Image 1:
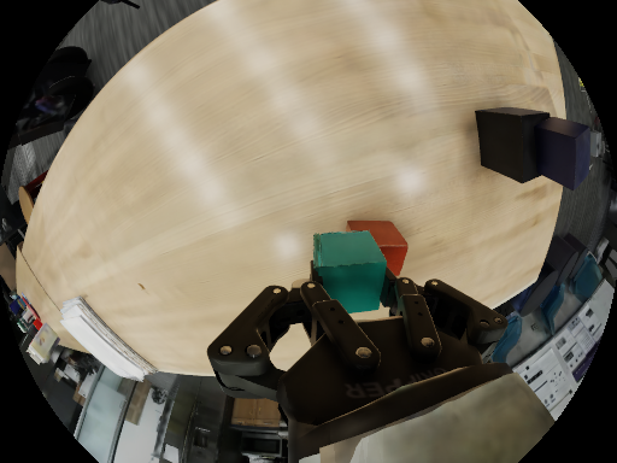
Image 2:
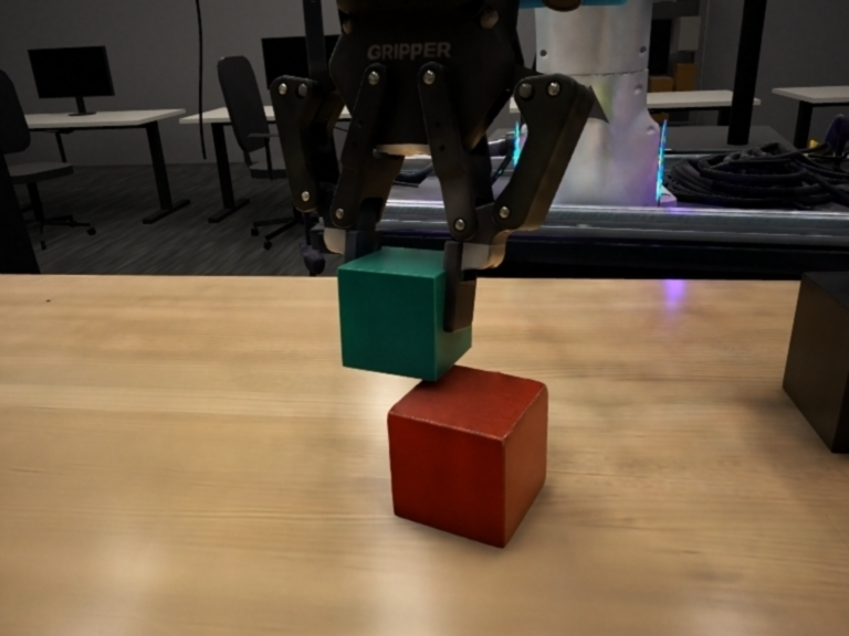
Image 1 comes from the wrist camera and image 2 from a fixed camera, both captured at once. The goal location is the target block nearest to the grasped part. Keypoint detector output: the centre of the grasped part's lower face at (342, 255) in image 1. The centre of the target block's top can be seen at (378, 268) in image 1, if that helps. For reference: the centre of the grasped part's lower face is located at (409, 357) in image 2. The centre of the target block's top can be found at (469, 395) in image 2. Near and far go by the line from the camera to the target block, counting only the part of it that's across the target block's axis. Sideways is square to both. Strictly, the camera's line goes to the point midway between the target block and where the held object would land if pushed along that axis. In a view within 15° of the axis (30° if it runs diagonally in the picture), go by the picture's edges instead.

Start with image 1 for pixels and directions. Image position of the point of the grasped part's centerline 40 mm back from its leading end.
(350, 285)

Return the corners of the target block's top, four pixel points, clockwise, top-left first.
(356, 245), (409, 245), (396, 286), (348, 288)

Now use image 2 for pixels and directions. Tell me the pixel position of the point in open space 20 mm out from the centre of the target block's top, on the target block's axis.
(469, 351)

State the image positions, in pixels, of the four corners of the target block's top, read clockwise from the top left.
(384, 410), (441, 360), (549, 381), (504, 439)

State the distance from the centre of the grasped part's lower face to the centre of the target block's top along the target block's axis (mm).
3.1 mm

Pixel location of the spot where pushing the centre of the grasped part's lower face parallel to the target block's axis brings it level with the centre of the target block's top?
(409, 363)

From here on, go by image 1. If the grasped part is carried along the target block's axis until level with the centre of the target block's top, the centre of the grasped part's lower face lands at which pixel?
(341, 253)

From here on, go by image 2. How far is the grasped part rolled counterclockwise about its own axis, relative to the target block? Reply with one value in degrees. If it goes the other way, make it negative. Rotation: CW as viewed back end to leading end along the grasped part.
5

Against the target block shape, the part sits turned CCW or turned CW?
CCW

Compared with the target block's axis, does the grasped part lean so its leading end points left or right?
left

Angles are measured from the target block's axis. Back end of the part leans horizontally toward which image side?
Right

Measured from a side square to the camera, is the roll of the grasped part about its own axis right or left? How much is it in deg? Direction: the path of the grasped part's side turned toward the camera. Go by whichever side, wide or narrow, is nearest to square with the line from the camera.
left, 24°

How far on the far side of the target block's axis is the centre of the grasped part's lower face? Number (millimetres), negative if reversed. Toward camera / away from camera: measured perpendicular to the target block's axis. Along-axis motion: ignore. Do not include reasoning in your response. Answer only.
32.5

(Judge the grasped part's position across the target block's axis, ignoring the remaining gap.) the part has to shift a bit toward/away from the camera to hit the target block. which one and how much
toward, 32.5 mm

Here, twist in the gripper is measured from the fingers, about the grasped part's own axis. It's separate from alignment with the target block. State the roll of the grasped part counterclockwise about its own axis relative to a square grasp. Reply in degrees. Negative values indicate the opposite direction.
5

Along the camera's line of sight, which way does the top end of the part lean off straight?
Away from the camera

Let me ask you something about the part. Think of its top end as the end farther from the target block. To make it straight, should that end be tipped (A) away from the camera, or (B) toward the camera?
B

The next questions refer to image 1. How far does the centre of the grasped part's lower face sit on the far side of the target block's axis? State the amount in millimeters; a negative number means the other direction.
-31.2

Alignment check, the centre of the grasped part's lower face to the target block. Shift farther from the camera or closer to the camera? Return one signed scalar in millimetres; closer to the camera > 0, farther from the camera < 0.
-31.2
